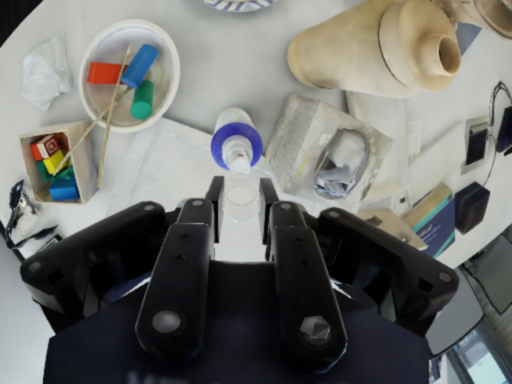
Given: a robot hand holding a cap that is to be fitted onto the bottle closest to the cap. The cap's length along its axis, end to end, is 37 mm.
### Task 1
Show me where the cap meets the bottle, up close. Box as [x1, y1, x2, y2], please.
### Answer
[180, 150, 280, 250]
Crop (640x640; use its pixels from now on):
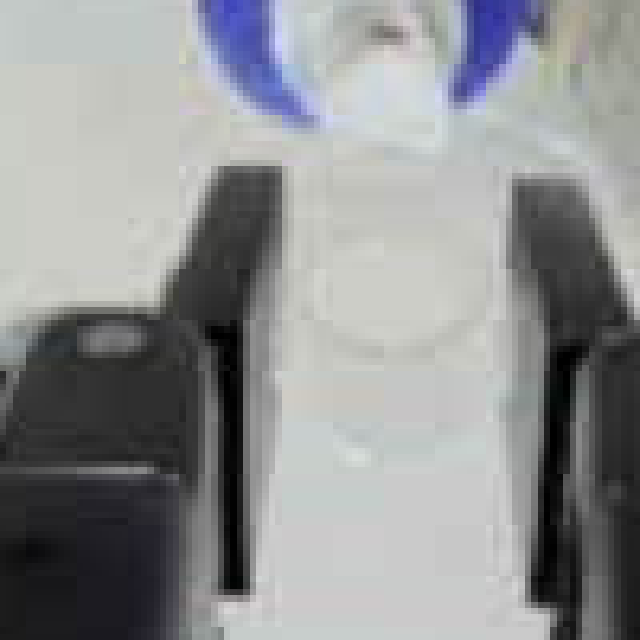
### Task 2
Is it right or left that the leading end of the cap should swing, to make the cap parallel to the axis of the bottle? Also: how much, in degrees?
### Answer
1° left
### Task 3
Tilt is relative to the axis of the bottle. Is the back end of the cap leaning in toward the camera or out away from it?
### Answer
toward
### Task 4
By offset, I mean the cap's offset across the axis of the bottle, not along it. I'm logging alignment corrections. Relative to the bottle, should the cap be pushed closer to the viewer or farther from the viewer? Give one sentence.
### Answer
It should be pushed closer to the viewer.
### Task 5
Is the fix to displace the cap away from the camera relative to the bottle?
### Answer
No
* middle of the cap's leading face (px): [390, 252]
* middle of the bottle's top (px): [384, 117]
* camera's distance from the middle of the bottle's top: 16.9 cm
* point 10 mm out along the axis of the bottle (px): [388, 149]
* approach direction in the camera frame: [-0.12, -0.46, 0.88]
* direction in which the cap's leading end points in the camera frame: [-0.07, -0.22, 0.97]
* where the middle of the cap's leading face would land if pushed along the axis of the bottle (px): [380, 178]
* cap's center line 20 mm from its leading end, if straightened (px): [402, 347]
